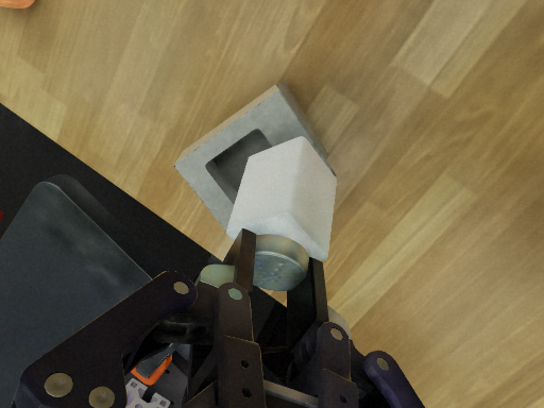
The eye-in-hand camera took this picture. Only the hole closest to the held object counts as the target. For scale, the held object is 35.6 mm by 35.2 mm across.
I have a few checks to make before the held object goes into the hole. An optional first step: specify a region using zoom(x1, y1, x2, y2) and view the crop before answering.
zoom(130, 50, 460, 380)
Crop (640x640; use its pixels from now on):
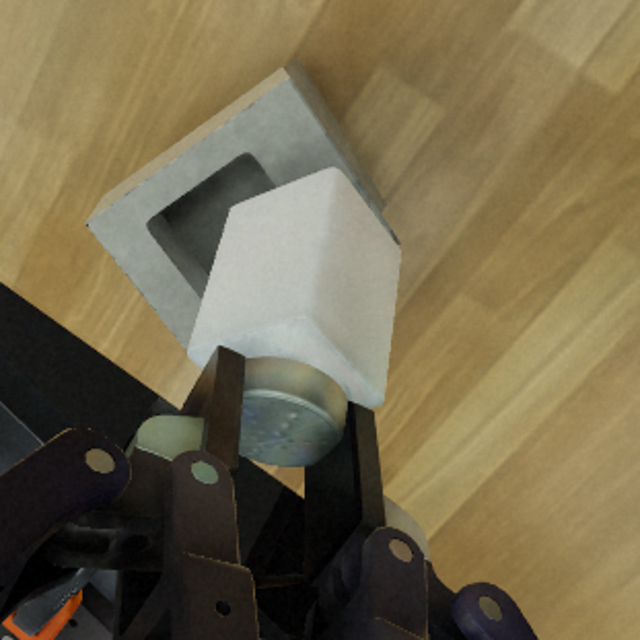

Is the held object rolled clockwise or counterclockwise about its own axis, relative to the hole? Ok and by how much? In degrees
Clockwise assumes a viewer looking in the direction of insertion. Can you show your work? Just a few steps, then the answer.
Across its leading end, its midline runs from [264, 246] to [373, 208]
Matched to the hole, that would run from [265, 248] to [371, 206]
So it's rolled about 2° clockwise
=> clockwise, 2°

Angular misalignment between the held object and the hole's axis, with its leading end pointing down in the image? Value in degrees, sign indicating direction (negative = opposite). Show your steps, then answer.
Leading end at [316, 228]
50 mm back along its center line: [285, 377]
If it were straight, that would be at [336, 284]
The difference has a component of 105.3 px down in the image
At about 4.14 px/mm, that's 105.3 / 4.14 = 25.4 mm
Its back end leans asin(25.4 / 50) = 31° that way, so its leading end points up in the image
=> -31

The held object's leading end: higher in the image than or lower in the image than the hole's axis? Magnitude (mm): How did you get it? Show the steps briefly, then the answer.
Leading end at [316, 228], hole at [234, 239]
Gap along the axis ≈ 17.9 mm
Pushed straight in, it lands at [311, 213]
Its miss has a component of 25.4 px up in the image
Scale that way ≈ 3.34 px/mm
Offset = 25.4 / 3.34 = 7.6 mm
=> higher, 7.6 mm

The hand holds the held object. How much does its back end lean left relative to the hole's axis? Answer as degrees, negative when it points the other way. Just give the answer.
12

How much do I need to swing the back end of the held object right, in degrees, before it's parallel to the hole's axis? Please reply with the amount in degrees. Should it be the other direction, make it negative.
12

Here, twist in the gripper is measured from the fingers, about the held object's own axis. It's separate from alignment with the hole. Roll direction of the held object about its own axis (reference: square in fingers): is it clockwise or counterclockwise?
clockwise

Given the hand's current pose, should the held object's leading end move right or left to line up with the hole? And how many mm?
left, 22.5 mm

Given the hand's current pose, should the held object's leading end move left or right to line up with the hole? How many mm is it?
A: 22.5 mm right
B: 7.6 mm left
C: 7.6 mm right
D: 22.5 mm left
D

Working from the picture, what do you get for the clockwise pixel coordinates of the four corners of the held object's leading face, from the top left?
[227, 204], [337, 160], [405, 251], [298, 285]

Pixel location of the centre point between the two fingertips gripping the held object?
[276, 407]

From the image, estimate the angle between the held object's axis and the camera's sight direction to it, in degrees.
46°
